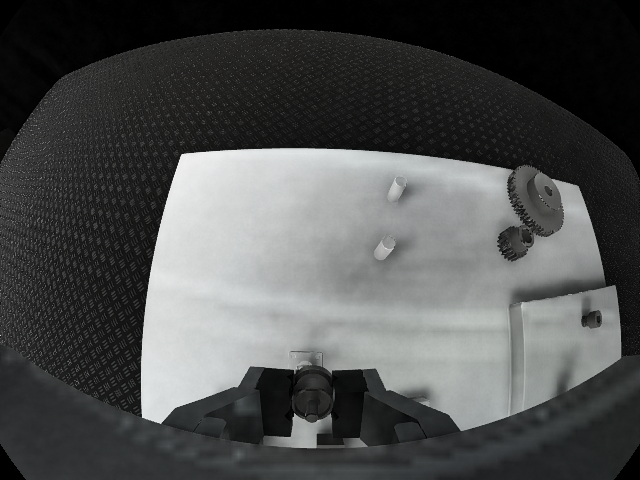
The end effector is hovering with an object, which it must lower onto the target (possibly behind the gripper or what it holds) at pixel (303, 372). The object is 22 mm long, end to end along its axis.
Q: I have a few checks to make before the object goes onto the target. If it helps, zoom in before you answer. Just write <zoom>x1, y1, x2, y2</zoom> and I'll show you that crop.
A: <zoom>280, 350, 380, 450</zoom>
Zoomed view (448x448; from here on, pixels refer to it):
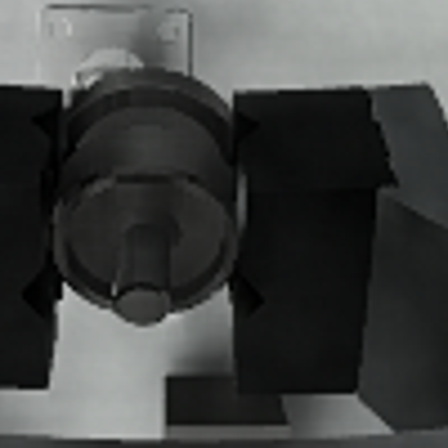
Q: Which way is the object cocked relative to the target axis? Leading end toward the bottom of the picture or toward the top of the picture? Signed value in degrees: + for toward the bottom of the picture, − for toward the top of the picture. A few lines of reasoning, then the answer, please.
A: Leading end at (149, 143)
20 mm back along its center line: (143, 287)
If it were straight, that would be at (146, 197)
The difference has a component of 95.0 px toward the bottom of the picture
At about 14.13 px/mm, that's 95.0 / 14.13 = 6.7 mm
Its back end leans asin(6.7 / 20) = 20° that way, so its leading end points toward the top of the picture
=> -20
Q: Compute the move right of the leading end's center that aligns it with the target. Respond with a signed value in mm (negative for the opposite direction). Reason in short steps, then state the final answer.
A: Leading end at (149, 143), target at (107, 100)
Gap along the axis ≈ 27.6 mm
Pushed straight on, it lands at (151, 97)
Its miss has a component of 43.8 px right
Scale that way ≈ 9.74 px/mm
Offset = 43.8 / 9.74 = 4.5 mm
=> -4.5
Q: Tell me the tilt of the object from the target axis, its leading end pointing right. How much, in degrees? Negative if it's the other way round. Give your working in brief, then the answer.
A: Leading end at (149, 143)
20 mm back along its center line: (143, 287)
If it were straight, that would be at (146, 197)
The difference has a component of 4.2 px left
At about 15.64 px/mm, that's 4.2 / 15.64 = 0.3 mm
Its back end leans asin(0.3 / 20) = 1° that way, so its leading end points right
=> 1
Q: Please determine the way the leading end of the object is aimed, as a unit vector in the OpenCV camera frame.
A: [0.00, 0.02, 1.00]
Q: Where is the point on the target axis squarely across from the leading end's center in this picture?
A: (92, 147)
